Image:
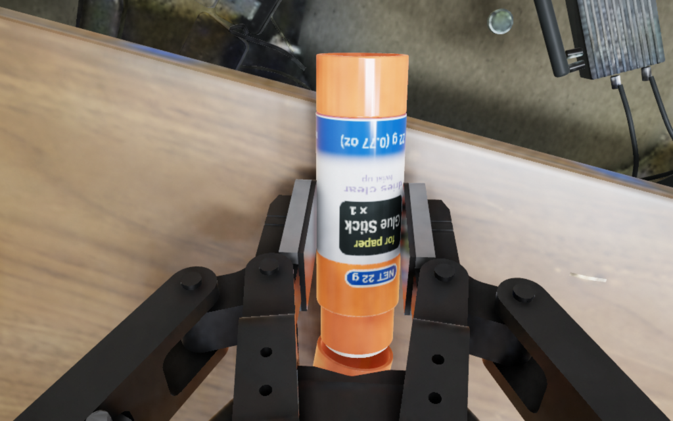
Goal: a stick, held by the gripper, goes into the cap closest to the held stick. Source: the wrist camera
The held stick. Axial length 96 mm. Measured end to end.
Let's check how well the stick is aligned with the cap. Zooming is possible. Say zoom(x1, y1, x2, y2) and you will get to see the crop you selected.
zoom(220, 50, 580, 410)
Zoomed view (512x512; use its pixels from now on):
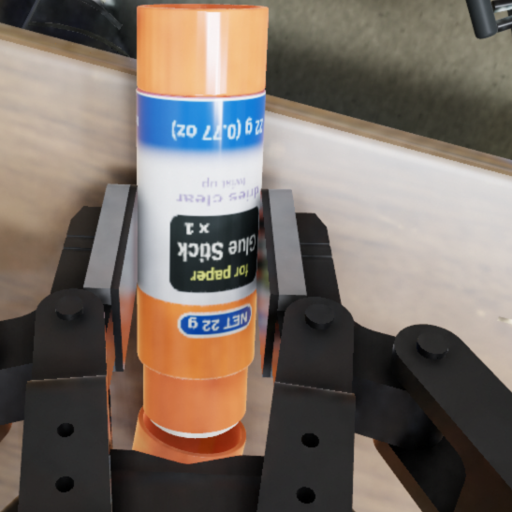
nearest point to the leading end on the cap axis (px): (196, 406)
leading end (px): (194, 414)
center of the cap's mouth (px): (192, 423)
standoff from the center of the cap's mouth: 4.9 mm
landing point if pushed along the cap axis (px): (190, 431)
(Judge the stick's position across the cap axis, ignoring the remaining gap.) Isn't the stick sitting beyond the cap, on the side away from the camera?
No
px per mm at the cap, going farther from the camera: 2.1
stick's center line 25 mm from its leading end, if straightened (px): (214, 321)
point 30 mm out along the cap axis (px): (215, 315)
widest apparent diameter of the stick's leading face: 94 px
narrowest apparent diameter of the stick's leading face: 49 px
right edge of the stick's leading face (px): (241, 418)
